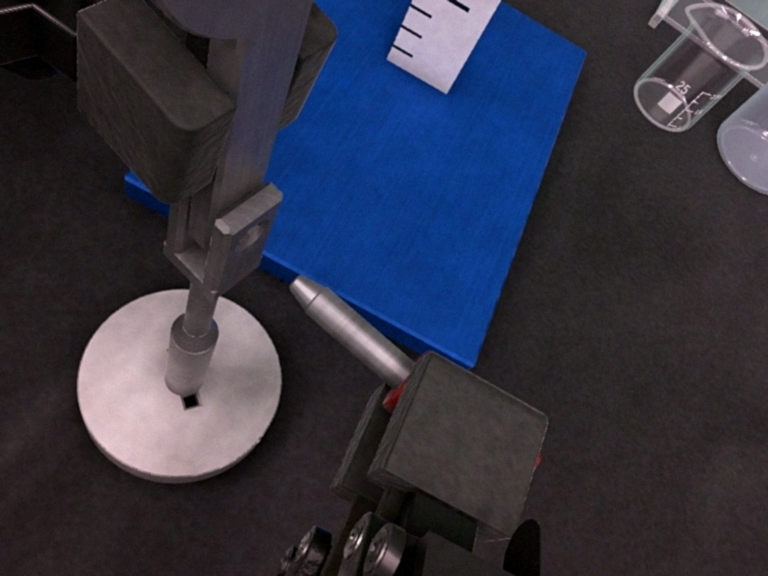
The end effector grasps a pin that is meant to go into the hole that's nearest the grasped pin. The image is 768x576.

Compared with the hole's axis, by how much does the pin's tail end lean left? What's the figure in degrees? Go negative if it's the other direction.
-5
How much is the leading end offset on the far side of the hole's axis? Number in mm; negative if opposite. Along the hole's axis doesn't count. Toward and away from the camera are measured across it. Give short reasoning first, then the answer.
Leading end at (294, 280), hole at (251, 235)
Gap along the axis ≈ 11.2 mm
Pushed straight in, it lands at (242, 227)
Its miss has a component of 11.7 px toward the camera
Scale that way ≈ 1.76 px/mm
Offset = 11.7 / 1.76 = 6.6 mm
=> -6.6
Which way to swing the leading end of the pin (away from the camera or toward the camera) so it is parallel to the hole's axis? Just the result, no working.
away
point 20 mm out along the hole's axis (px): (338, 324)
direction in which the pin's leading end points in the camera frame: [-0.76, -0.65, 0.01]
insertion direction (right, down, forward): [-0.70, -0.71, 0.07]
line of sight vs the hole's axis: 75°
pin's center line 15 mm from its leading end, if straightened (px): (365, 353)
